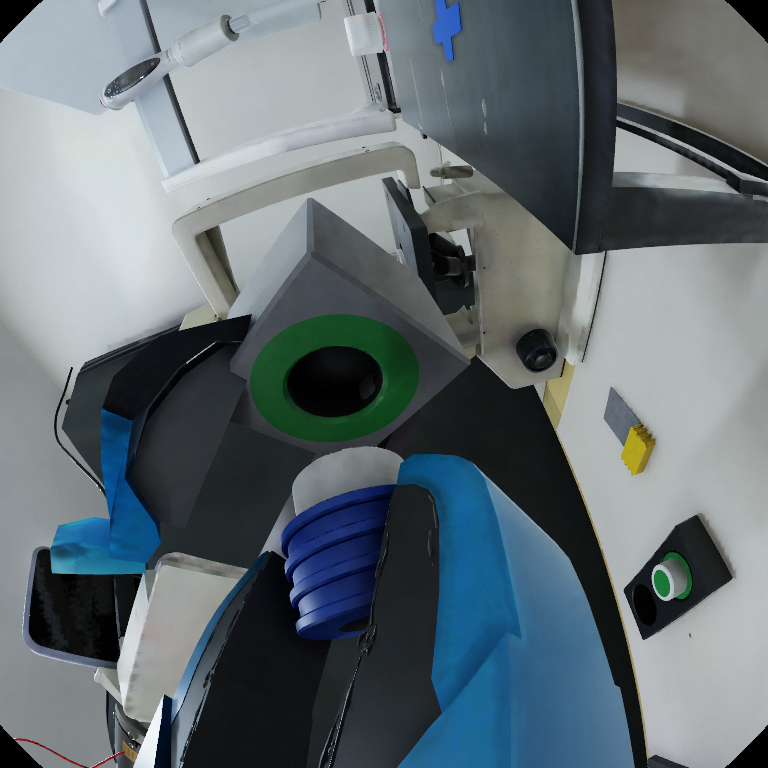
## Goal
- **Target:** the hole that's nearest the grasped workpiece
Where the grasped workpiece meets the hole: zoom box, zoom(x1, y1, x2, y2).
zoom(140, 290, 540, 690)
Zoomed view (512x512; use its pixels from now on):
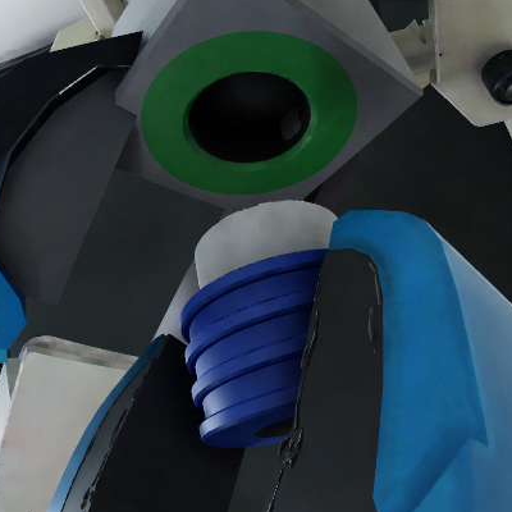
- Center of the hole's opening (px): (250, 125)
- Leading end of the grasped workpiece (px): (268, 244)
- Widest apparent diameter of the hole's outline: 130 px
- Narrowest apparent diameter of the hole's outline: 96 px
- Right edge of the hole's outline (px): (314, 116)
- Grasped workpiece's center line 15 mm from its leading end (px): (285, 305)
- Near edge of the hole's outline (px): (242, 73)
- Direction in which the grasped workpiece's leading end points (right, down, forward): [-0.28, -0.66, 0.70]
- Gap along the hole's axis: 35.8 mm
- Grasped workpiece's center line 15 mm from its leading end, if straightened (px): (279, 306)
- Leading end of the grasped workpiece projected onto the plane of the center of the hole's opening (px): (250, 131)
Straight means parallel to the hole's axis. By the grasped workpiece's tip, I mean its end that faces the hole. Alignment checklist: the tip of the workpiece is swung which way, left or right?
left
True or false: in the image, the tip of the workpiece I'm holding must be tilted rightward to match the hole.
True
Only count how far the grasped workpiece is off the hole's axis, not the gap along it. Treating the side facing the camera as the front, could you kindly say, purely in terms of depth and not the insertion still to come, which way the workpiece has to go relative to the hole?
Toward the front
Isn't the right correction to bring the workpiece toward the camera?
Yes
